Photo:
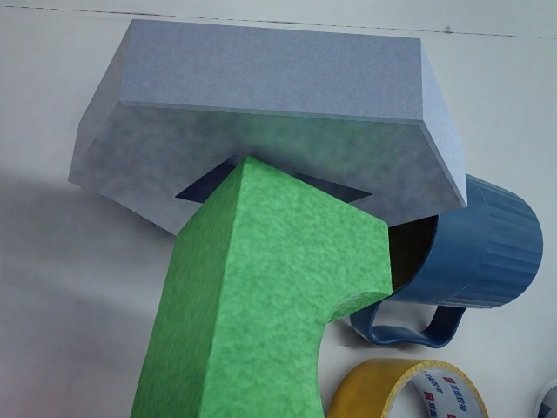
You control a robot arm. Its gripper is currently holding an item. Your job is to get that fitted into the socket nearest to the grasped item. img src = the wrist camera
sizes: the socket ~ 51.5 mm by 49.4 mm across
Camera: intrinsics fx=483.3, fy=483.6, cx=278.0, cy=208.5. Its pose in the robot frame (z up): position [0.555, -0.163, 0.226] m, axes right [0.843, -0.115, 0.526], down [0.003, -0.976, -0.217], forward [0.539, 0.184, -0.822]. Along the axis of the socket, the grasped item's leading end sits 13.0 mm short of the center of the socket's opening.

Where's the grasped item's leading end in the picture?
[276, 226]

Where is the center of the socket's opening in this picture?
[268, 195]

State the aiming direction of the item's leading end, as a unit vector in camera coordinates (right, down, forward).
[0.10, -0.80, 0.59]

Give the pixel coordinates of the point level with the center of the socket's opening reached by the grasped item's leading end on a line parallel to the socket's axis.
[279, 188]

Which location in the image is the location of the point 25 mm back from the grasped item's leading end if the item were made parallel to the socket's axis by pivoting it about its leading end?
[272, 305]

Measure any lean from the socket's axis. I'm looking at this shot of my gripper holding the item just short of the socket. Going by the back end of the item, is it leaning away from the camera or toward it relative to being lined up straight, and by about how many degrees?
Toward the camera, 19°

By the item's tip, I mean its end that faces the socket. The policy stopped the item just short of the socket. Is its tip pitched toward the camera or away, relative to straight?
Its tip is pitched away from the camera.

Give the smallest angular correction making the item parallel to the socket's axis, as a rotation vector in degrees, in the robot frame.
[15, -3, 12]

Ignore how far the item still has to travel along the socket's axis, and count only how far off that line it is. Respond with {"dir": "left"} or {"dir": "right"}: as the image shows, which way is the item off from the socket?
{"dir": "right"}

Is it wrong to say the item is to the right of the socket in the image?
No

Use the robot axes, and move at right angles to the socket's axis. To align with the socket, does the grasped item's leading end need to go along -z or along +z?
-z

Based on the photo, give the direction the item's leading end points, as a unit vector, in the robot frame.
[0.40, 0.88, -0.26]

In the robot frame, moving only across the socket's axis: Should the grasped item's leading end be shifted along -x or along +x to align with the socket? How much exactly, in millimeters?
1 mm +x

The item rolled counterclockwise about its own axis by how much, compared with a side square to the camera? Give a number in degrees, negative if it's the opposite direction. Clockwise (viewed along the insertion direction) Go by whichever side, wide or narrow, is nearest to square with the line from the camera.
-29

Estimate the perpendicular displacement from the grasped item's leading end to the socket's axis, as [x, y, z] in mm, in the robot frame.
[1.0, -0.2, -8.7]

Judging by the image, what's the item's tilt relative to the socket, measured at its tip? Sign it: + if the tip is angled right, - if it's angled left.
3°

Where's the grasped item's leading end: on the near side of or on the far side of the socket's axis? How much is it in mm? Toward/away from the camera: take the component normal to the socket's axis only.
8 mm to the near side

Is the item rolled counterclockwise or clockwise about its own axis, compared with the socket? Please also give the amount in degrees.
1° counterclockwise
